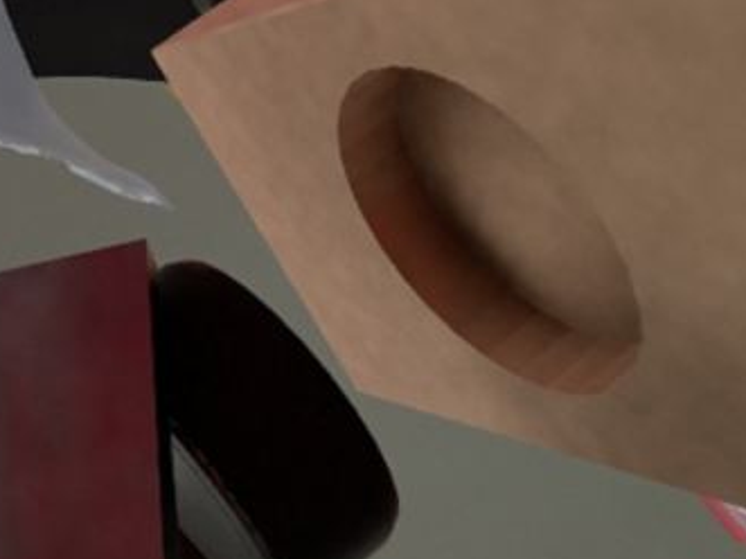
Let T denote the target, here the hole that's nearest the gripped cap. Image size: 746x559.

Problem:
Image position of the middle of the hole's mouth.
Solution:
(474,237)
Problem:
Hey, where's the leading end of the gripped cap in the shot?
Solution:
(281,394)
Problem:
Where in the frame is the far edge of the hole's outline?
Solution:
(411,288)
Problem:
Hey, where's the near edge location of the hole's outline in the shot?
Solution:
(561,166)
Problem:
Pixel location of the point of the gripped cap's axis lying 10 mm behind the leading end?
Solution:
(204,456)
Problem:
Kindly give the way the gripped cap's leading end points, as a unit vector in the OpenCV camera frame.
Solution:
[0.77, -0.58, 0.27]
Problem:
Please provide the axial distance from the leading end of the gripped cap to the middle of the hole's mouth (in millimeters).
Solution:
21 mm
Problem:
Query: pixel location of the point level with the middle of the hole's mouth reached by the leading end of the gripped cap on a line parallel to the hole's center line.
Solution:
(428,274)
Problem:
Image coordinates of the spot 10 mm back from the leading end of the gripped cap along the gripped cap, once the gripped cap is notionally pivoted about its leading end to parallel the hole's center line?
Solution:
(204,456)
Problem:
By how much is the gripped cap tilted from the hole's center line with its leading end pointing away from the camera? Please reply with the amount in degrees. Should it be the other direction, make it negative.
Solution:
0
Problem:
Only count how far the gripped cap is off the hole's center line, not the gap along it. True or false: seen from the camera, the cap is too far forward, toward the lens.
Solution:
False
